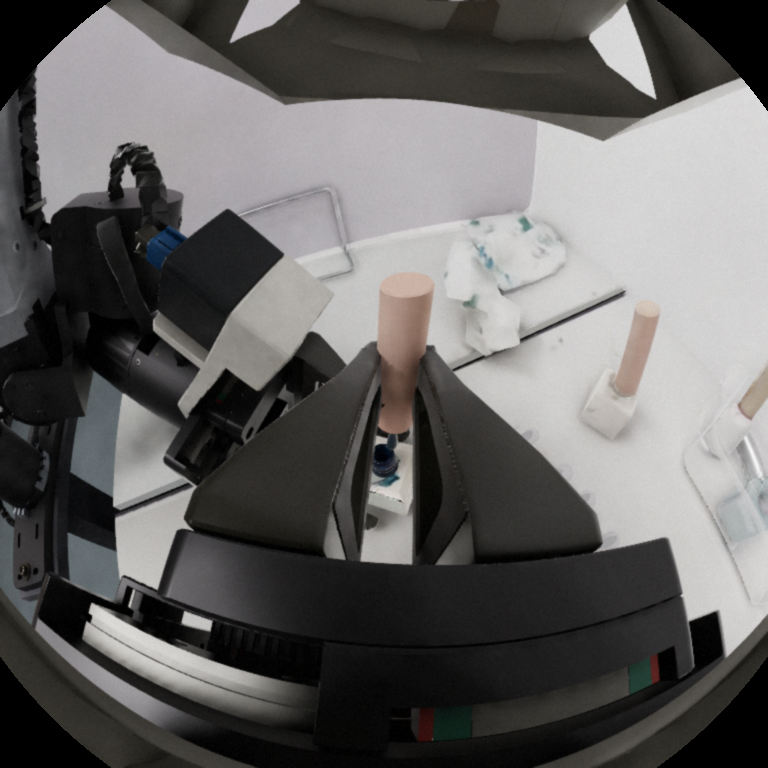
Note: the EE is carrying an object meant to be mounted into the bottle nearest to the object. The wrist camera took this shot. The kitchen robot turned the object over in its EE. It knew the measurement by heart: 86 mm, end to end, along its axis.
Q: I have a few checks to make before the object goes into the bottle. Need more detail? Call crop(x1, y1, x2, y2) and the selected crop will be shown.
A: crop(330, 400, 430, 500)
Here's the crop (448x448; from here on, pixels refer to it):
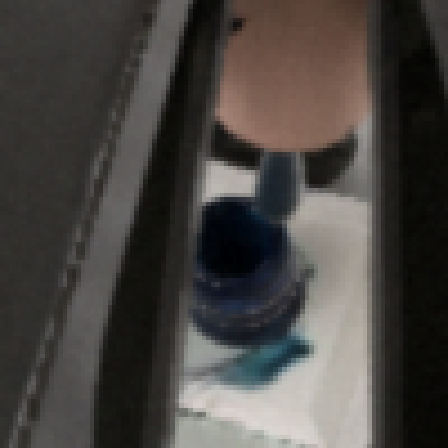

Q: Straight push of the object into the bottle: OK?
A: No. Swing the object's top 8° to the left, pivoting on its leading end. Shift the object 5.1 mm to the left and 1.7 mm nearer to the camera. Then slide it straight in.

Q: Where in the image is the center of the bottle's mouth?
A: [231, 242]

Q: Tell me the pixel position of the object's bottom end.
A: [276, 208]

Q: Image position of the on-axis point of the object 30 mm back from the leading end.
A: [293, 42]

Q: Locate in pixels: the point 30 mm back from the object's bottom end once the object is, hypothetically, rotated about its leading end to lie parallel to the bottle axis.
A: [245, 49]

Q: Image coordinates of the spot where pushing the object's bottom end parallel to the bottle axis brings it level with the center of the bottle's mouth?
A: [277, 215]
